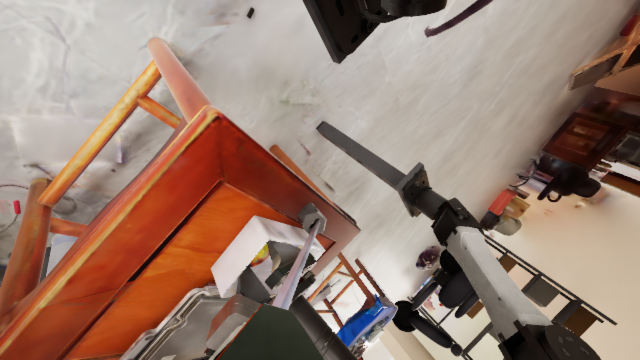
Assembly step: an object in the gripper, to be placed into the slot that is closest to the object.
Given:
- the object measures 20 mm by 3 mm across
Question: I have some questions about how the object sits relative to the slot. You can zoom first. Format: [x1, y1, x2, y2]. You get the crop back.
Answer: [280, 180, 380, 280]
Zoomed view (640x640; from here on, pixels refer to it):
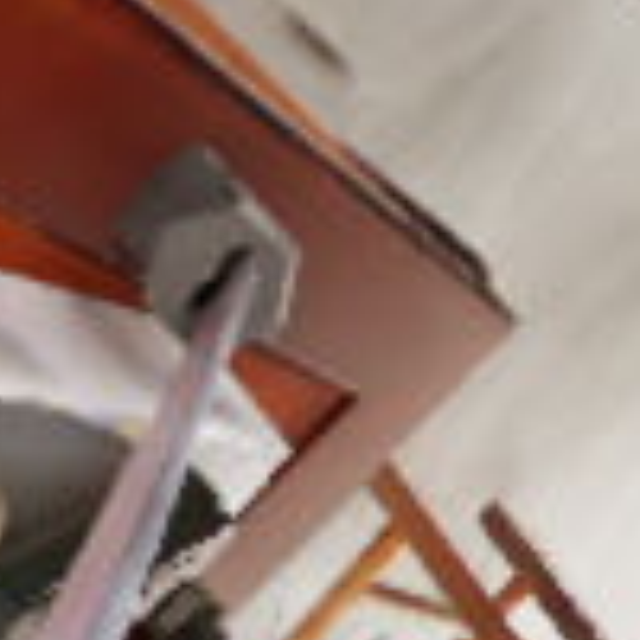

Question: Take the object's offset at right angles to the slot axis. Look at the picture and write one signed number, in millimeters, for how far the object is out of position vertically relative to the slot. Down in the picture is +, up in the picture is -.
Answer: +5.9 mm

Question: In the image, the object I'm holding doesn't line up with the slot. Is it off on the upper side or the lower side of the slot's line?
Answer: lower

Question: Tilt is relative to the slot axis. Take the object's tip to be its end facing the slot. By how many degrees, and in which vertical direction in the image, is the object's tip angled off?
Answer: 3° up

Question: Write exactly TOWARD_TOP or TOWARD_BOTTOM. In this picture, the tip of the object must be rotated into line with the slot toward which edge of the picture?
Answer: TOWARD_BOTTOM

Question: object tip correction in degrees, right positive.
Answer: 3

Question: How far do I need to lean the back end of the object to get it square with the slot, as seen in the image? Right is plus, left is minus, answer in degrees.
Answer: -3°

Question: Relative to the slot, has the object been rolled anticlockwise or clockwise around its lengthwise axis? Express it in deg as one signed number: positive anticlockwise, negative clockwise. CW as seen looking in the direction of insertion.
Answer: +5
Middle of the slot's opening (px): (214, 280)
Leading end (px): (225, 308)
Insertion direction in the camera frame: [0.11, 0.11, 0.99]

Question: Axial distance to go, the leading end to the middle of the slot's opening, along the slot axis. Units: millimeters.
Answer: Can't tell exactly when looking along the axis: roughly 0 to 24 mm. A side view would settle it.
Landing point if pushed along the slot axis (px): (227, 307)
